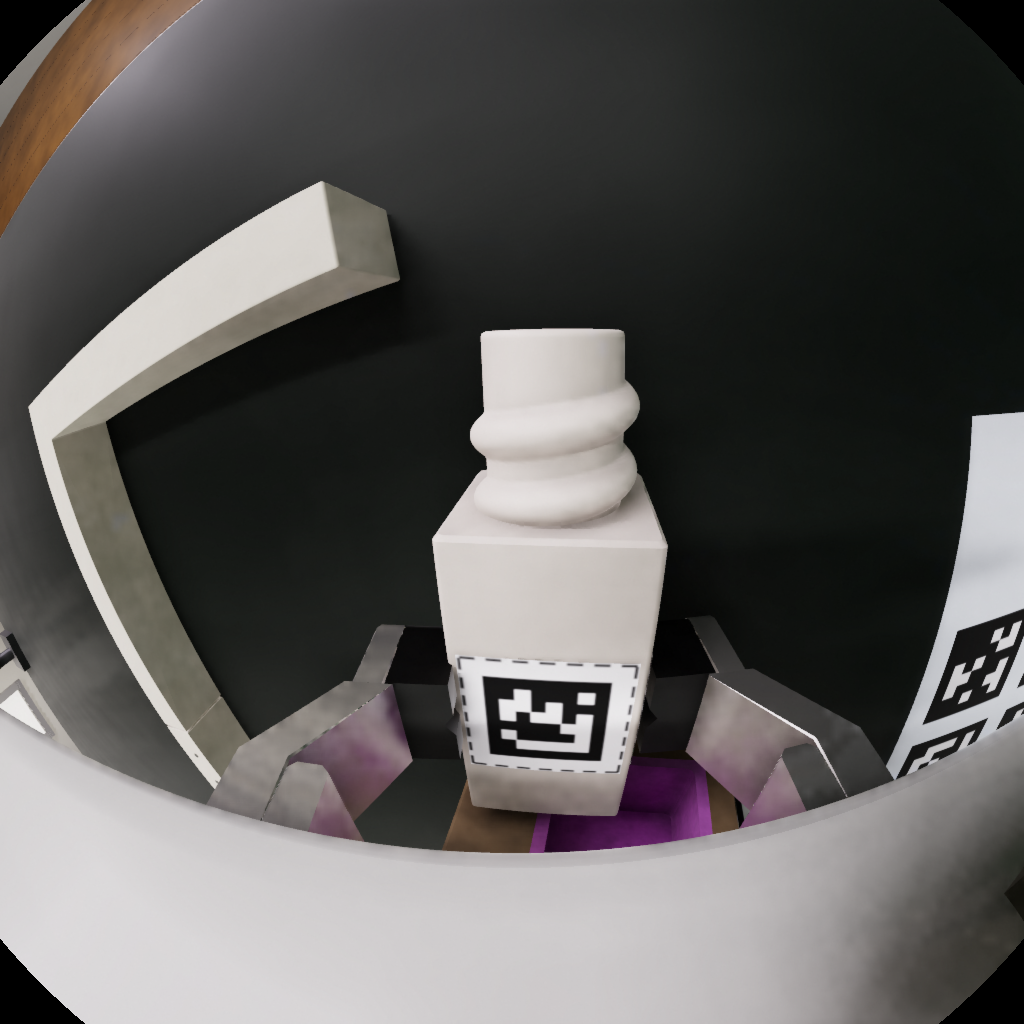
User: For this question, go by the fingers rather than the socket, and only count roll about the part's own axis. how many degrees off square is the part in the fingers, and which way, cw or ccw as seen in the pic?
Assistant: 7° cw

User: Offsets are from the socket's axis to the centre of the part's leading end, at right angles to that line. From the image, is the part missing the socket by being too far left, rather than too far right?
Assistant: Yes

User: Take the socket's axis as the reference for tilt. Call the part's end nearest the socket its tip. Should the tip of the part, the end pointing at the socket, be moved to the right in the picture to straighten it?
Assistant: No

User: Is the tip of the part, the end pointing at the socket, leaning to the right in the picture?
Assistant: Yes

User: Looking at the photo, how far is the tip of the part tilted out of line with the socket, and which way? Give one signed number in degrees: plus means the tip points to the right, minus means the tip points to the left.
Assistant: 4°

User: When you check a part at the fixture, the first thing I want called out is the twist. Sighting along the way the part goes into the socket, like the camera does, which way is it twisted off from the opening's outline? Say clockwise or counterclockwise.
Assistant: counterclockwise

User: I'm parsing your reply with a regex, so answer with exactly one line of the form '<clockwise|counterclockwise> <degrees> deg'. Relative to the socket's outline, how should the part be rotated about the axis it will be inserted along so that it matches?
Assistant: clockwise 3 deg

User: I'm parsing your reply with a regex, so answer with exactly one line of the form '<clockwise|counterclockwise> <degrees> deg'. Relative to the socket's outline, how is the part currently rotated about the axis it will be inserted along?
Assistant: counterclockwise 3 deg

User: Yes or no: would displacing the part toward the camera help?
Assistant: Yes

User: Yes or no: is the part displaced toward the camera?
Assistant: No

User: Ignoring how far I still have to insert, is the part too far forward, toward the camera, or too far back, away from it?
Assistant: It's too far back.
